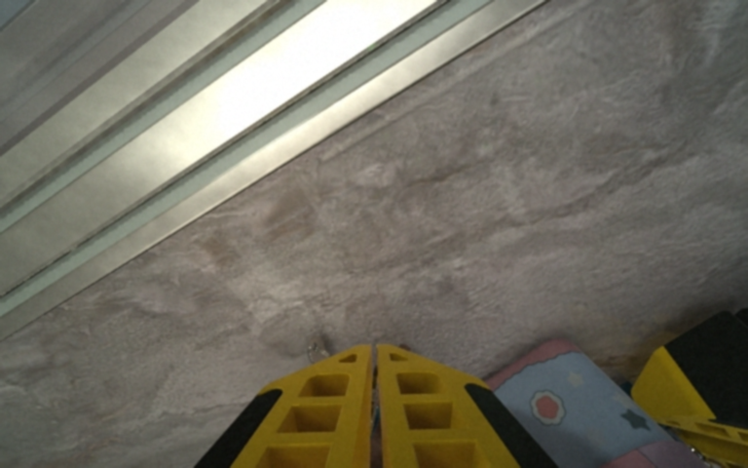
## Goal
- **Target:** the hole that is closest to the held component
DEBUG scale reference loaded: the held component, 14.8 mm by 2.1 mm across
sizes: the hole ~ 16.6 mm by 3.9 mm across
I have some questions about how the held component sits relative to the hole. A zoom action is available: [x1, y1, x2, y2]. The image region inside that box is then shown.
[270, 308, 430, 468]
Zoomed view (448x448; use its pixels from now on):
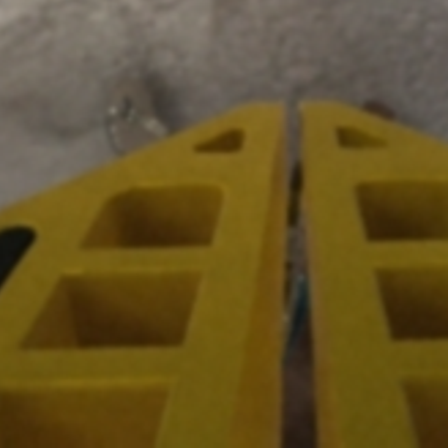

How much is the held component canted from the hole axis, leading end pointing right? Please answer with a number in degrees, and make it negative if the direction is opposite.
1

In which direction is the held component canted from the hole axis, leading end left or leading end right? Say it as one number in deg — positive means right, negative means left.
1

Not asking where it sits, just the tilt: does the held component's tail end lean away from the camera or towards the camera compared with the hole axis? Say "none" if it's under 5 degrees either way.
none

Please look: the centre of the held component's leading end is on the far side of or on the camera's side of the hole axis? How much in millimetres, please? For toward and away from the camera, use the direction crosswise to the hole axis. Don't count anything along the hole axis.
0.5 mm to the camera's side

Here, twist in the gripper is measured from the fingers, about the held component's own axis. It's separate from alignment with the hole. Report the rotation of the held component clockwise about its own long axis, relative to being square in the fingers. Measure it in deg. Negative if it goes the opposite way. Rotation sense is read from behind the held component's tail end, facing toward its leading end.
14

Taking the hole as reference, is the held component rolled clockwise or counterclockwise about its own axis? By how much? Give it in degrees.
10 degrees counterclockwise
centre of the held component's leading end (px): [284, 329]
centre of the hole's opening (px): [278, 338]
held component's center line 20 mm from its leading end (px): [294, 228]
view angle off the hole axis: 31 degrees
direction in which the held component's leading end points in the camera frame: [-0.07, 0.94, 0.33]
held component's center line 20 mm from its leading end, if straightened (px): [295, 230]
